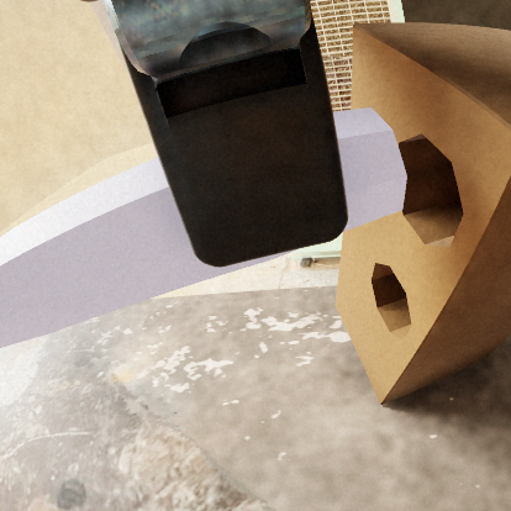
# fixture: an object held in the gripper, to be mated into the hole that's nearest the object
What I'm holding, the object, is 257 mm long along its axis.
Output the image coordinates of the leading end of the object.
[380, 161]
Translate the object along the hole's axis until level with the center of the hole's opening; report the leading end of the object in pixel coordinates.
[430, 151]
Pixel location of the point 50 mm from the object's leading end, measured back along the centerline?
[115, 245]
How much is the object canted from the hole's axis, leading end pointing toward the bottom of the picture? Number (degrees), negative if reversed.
-0.7
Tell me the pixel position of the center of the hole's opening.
[424, 192]
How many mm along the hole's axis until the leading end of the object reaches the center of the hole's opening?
11 mm
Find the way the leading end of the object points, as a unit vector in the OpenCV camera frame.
[0.95, -0.30, -0.07]
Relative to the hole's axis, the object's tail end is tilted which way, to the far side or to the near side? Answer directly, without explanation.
far side
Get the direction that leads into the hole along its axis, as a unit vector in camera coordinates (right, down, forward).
[0.95, -0.31, 0.03]
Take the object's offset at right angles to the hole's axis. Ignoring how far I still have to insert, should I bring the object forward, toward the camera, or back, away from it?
I should bring it back.
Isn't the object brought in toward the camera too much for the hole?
Yes
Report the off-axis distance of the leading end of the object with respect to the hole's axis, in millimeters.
10 mm
